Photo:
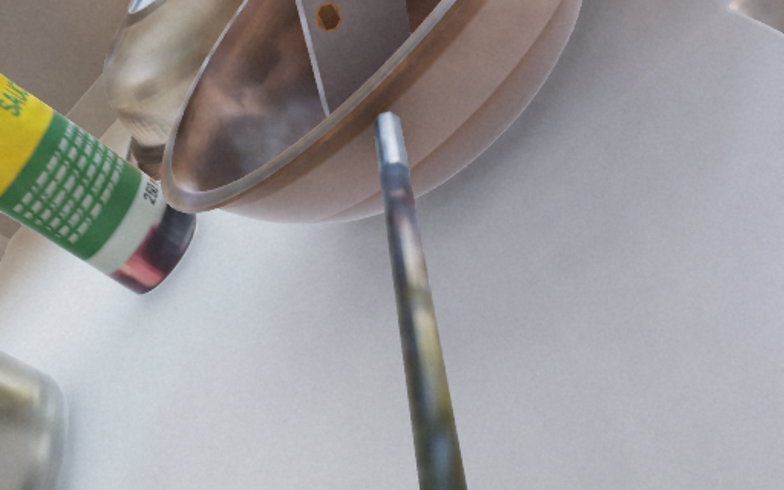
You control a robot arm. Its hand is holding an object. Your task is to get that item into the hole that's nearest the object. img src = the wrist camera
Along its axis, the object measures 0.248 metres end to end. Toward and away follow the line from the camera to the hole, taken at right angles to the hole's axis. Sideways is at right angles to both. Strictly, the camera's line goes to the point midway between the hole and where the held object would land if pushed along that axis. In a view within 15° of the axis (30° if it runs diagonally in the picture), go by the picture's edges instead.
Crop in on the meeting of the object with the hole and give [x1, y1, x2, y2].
[260, 0, 500, 240]
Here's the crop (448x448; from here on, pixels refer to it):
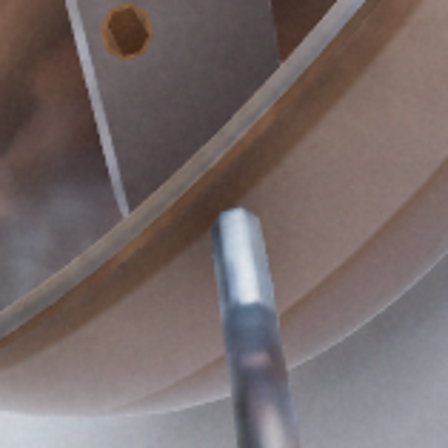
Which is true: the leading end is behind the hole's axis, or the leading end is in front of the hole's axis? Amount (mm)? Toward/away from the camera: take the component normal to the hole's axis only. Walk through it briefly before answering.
Leading end at (236, 233), hole at (127, 32)
Gap along the axis ≈ 95.9 mm
Pushed straight in, it lands at (134, 49)
Its miss has a component of 18.3 px away from the viewer
Scale that way ≈ 5.01 px/mm
Offset = 18.3 / 5.01 = 3.7 mm
=> Behind, 3.7 mm
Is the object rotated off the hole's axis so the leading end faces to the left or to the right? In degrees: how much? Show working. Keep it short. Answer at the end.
Leading end at (236, 233)
50 mm back along its center line: (264, 415)
If it were straight, that would be at (329, 400)
The difference has a component of 64.1 px to the left
At about 8.76 px/mm, that's 64.1 / 8.76 = 7.3 mm
Its tail end leans asin(7.3 / 50) = 8° that way, so its leading end points to the right
=> Right, 8°
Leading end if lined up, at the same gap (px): (227, 211)
